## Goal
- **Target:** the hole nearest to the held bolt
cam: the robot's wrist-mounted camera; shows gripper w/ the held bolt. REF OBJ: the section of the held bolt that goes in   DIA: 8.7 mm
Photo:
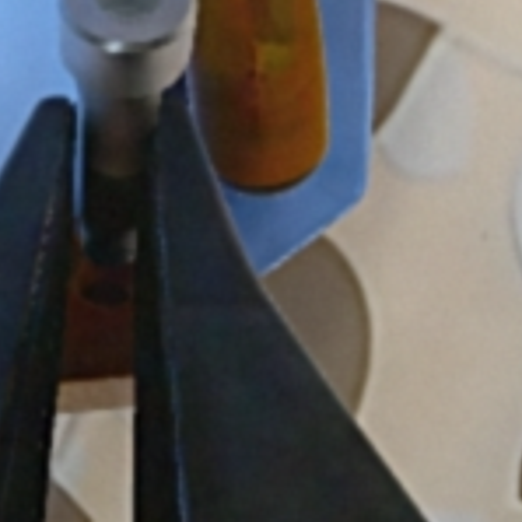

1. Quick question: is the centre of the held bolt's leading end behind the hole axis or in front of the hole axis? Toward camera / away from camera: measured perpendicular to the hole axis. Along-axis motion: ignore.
Behind

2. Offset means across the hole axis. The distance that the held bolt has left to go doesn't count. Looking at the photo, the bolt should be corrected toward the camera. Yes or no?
Yes

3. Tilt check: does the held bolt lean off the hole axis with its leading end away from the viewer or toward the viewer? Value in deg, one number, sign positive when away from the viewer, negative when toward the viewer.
-2

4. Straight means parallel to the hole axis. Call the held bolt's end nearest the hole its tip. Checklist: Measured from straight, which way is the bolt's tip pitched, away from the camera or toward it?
The tip is pitched 2° toward the camera.

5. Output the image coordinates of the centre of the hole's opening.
(106, 278)

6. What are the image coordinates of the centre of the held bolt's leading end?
(110, 244)

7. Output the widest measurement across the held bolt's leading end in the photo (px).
59 px

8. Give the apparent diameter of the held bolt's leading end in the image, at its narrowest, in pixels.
49 px

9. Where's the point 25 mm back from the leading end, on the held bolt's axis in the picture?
(116, 160)

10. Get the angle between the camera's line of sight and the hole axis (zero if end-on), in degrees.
22°

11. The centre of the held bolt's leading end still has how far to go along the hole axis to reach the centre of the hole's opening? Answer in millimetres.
10.2 mm

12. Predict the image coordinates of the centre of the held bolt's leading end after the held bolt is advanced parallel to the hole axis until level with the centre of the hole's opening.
(107, 268)
